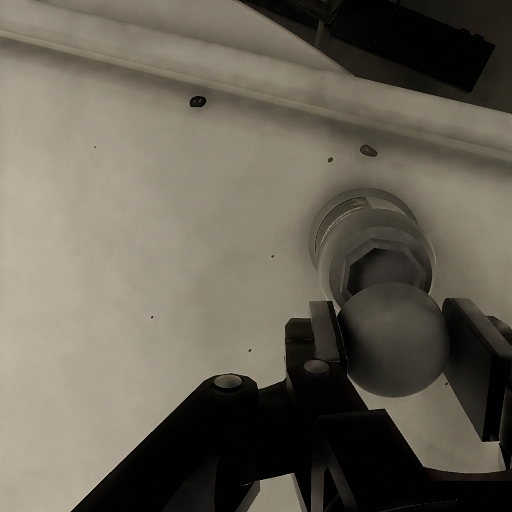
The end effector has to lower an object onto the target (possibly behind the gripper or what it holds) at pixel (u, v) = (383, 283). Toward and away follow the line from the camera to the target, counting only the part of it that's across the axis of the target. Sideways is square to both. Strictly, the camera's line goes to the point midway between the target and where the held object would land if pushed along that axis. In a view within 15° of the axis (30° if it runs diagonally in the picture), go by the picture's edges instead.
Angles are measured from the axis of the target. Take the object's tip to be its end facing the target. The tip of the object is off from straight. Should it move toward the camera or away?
away
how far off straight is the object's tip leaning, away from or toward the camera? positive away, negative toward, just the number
-8°
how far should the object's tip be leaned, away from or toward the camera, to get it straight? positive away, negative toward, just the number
+8°
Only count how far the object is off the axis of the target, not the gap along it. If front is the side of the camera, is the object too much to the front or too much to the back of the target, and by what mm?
Too much to the back, 11 mm.
